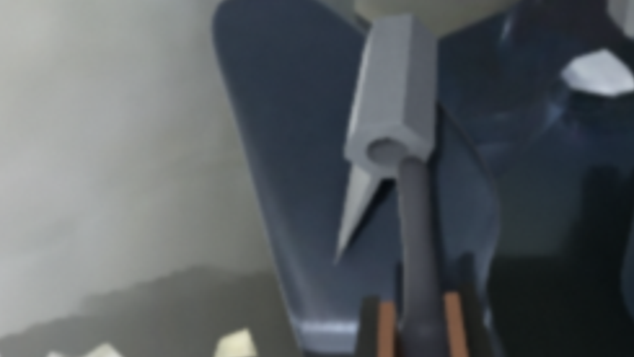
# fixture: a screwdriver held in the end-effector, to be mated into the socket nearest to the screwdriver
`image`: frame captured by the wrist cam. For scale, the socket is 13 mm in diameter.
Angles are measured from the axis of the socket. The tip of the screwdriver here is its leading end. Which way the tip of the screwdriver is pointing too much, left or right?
It points too much to the left.
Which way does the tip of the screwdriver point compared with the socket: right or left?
Left
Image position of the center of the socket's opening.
x=388, y=153
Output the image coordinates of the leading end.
x=411, y=160
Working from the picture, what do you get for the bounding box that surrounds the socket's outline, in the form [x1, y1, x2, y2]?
[365, 138, 410, 167]
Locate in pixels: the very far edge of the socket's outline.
x=387, y=167
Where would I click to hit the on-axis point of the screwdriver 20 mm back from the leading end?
x=416, y=221
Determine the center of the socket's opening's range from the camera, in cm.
16.4 cm
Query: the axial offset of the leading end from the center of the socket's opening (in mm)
1.1
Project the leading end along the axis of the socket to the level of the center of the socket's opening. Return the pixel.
x=411, y=157
